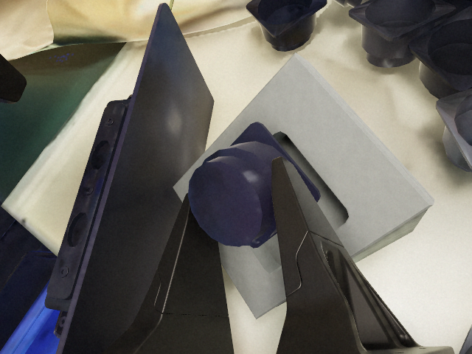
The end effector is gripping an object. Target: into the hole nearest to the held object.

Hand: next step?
Tilt the object's rear end 9° toward the top of the picture, pivoting on its leading end. Shift the object 9.4 mm toward the bottom of the picture and 4.4 mm nearer to the camera. Then slide it straight in.
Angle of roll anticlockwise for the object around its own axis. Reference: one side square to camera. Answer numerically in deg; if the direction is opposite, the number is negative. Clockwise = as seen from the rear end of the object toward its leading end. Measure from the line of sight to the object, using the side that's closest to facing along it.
+12
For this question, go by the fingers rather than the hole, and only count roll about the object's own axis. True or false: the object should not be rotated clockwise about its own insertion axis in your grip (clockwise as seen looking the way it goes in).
False
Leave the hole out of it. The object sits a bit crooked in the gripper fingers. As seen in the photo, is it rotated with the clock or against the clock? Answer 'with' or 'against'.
against
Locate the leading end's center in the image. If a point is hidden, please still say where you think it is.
x=256, y=186
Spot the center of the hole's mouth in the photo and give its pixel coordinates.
x=274, y=204
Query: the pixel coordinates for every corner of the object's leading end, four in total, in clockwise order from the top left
x=258, y=118, x=324, y=196, x=255, y=249, x=200, y=178
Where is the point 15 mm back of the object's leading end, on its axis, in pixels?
x=240, y=195
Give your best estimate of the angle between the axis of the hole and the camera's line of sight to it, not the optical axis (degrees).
27
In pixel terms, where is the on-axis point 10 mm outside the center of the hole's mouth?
x=264, y=207
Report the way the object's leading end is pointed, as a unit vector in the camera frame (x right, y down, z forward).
[0.49, -0.20, 0.85]
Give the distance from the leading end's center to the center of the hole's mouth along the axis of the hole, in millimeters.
4.8
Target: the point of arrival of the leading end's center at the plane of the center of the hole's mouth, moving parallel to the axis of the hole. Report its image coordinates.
x=261, y=186
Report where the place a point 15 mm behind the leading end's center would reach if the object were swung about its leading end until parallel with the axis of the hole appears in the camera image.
x=239, y=190
